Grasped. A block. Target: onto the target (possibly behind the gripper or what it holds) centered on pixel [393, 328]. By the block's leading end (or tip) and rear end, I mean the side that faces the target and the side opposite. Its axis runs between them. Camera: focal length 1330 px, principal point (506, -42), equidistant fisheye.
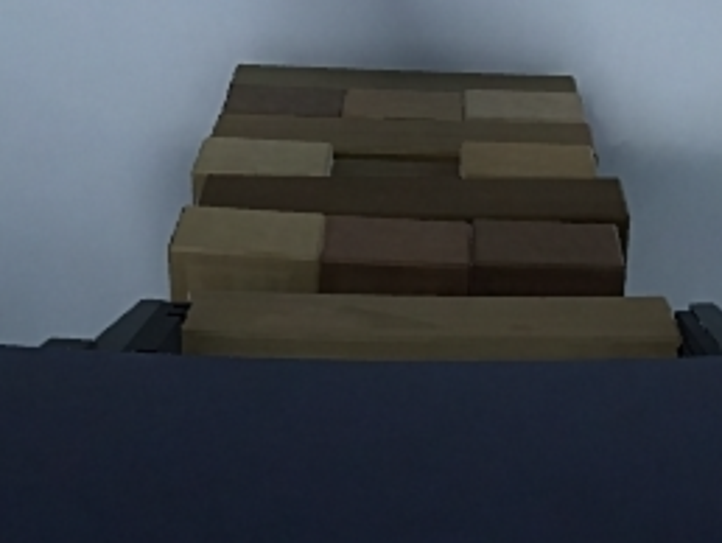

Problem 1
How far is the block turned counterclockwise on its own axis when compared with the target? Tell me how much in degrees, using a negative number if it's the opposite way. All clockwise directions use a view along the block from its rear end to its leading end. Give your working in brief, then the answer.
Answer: Across its leading end, its midline runs from (193, 356) to (661, 362)
Matched to the target, that would run from (193, 351) to (661, 366)
So it's rolled about 1° counterclockwise
=> 1
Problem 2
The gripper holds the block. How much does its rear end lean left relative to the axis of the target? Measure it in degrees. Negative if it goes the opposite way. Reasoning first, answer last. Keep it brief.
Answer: Leading end at (427, 363)
10 mm back along its center line: (427, 399)
If it were straight, that would be at (426, 406)
The difference has a component of 0.1 px right
At about 7.46 px/mm, that's 0.1 / 7.46 = 0.0 mm
Its rear end leans asin(0.0 / 10) = 0° that way
=> 0
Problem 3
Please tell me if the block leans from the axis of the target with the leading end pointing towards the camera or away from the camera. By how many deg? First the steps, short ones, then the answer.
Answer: If it were straight, the block would be seen about 36° from end-on
It's seen about 29° from end-on
Its rear end leans 36 - 29 = 7° towards the camera, so its leading end points away from the camera
=> 7 degrees away
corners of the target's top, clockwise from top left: (315, 258), (473, 264), (467, 392), (317, 386)
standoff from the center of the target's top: 7.7 mm
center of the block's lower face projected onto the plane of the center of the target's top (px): (428, 333)
